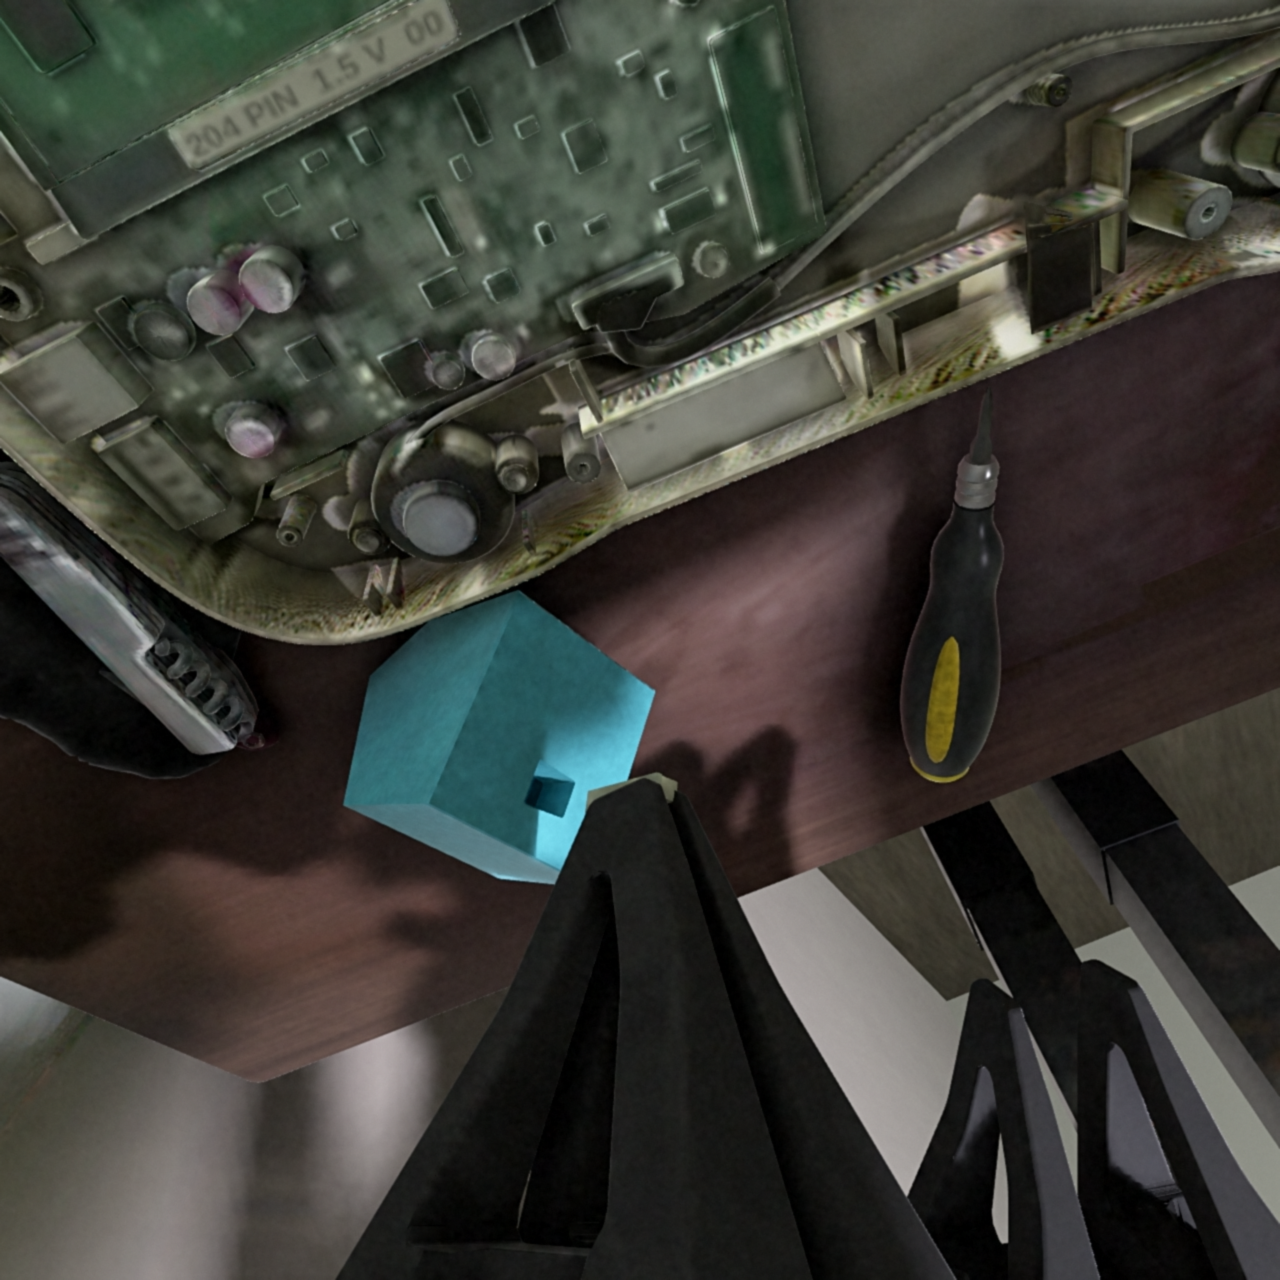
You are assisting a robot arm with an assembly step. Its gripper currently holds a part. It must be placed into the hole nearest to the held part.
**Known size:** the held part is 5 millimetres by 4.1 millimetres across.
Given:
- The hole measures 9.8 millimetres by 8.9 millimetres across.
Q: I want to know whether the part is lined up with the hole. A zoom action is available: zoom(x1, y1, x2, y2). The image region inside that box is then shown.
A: zoom(510, 690, 750, 930)
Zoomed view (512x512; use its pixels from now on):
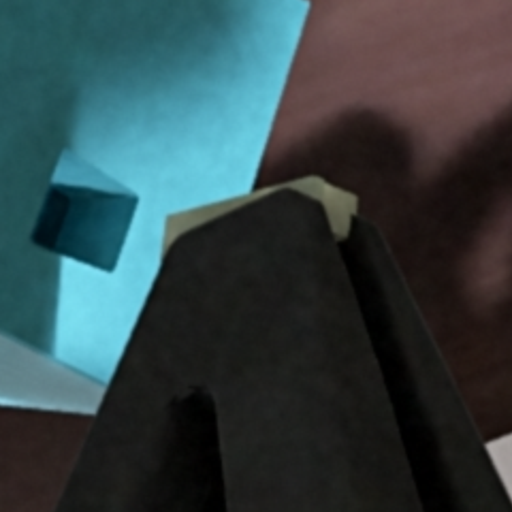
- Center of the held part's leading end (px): (184, 247)
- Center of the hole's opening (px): (87, 215)
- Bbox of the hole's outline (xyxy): [31, 148, 137, 272]
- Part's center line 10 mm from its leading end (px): (266, 227)
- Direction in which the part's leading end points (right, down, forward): [-0.67, 0.30, 0.68]
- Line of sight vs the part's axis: 40°
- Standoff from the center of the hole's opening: 1.69 cm
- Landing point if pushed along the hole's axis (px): (61, 248)
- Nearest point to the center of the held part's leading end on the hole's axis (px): (210, 211)
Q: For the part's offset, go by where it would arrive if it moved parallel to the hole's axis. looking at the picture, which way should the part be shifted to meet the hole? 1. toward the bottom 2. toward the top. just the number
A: 2
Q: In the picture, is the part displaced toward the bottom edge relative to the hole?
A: Yes
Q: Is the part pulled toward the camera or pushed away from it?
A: pulled
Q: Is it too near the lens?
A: Yes
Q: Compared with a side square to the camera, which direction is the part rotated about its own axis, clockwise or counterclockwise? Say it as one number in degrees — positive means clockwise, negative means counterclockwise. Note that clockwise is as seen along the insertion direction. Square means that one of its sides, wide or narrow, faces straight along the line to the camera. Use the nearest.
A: 26
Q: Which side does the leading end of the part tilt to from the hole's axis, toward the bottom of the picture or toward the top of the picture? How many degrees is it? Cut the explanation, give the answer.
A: 8° down
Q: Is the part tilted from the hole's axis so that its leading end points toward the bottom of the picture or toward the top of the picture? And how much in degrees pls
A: 8° down
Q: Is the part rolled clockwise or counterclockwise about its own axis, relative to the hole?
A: Counterclockwise
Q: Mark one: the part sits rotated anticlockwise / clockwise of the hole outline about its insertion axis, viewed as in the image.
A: anticlockwise
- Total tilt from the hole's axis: 8°
